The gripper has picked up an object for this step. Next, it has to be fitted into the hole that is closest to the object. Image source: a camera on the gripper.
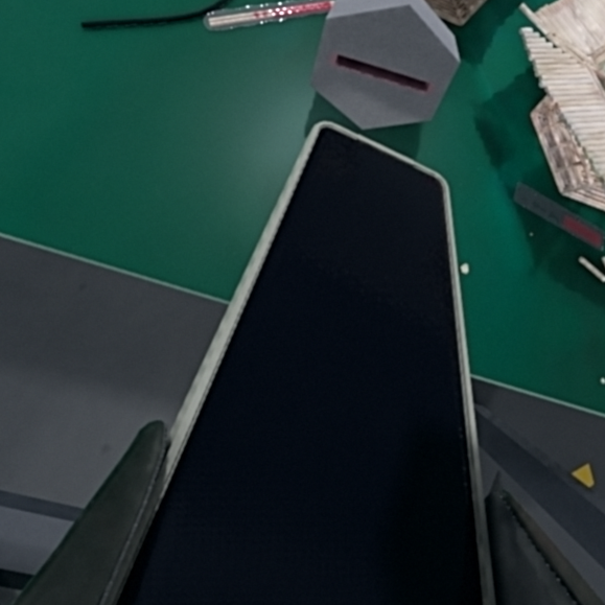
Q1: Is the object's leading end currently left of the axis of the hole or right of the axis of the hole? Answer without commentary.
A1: Right
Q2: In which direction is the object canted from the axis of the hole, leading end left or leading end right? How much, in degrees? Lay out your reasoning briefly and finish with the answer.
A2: Leading end at [382, 153]
50 mm back along its center line: [371, 235]
If it were straight, that would be at [373, 243]
The difference has a component of 3.2 px left
At about 2.57 px/mm, that's 3.2 / 2.57 = 1.2 mm
Its rear end leans asin(1.2 / 50) = 1° that way, so its leading end points right
So: 1° right
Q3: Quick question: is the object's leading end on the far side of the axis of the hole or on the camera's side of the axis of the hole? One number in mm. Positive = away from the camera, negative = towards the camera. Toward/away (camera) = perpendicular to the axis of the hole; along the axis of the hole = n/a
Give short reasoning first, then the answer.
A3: Leading end at [382, 153], hole at [383, 74]
Gap along the axis ≈ 102.9 mm
Pushed straight in, it lands at [392, 57]
Its miss has a component of 18.1 px towards the camera
Scale that way ≈ 1.13 px/mm
Offset = 18.1 / 1.13 = 16.0 mm
So: -16.0
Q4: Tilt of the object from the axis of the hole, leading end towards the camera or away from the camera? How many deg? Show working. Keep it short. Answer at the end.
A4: Leading end at [382, 153]
50 mm back along its center line: [371, 235]
If it were straight, that would be at [373, 243]
The difference has a component of 7.9 px towards the camera
At about 1.53 px/mm, that's 7.9 / 1.53 = 5.2 mm
Its rear end leans asin(5.2 / 50) = 6° that way, so its leading end points away from the camera
So: 6° away
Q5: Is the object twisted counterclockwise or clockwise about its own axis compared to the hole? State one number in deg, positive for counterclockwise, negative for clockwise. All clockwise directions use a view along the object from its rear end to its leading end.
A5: -11
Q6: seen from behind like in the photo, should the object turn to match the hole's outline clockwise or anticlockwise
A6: anticlockwise
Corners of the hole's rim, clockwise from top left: [337, 53], [430, 82], [425, 93], [334, 65]
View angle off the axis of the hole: 32°
